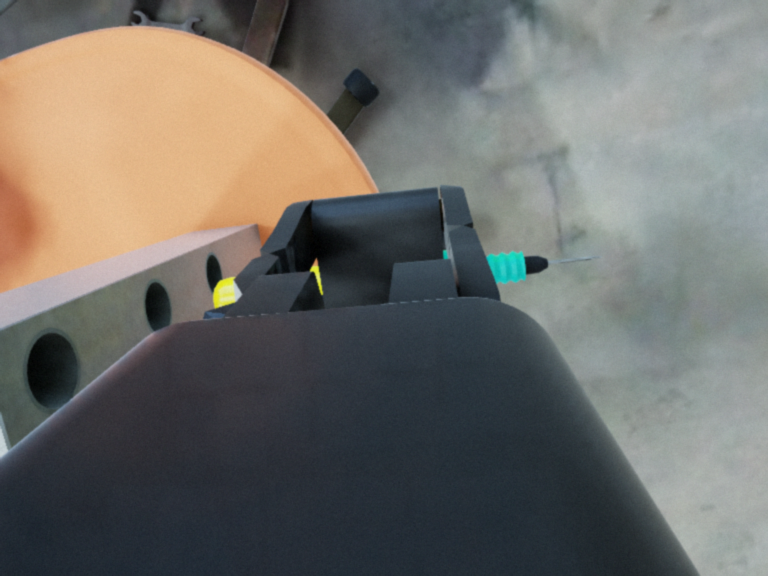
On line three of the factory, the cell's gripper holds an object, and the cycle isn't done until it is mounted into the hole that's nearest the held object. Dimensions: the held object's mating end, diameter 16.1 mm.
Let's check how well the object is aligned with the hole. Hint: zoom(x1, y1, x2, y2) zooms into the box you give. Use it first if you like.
zoom(80, 240, 260, 420)
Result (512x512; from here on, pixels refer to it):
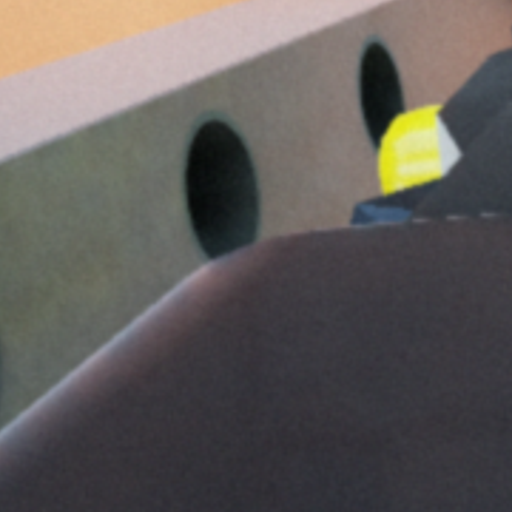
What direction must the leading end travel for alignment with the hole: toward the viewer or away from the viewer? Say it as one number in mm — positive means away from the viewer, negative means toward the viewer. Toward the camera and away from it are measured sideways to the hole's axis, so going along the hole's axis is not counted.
3.9
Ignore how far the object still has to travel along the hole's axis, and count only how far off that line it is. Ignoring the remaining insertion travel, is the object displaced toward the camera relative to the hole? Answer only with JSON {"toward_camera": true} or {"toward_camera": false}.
{"toward_camera": true}
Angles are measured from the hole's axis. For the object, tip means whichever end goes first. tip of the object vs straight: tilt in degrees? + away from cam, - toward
+2.0°
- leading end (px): (392, 174)
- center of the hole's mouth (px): (223, 194)
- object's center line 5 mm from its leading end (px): (431, 170)
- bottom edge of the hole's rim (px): (232, 269)
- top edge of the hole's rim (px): (214, 119)
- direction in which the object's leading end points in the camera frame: [-0.99, 0.11, 0.09]
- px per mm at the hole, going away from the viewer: 3.7
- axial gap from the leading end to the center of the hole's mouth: 23.5 mm
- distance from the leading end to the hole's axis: 3.9 mm
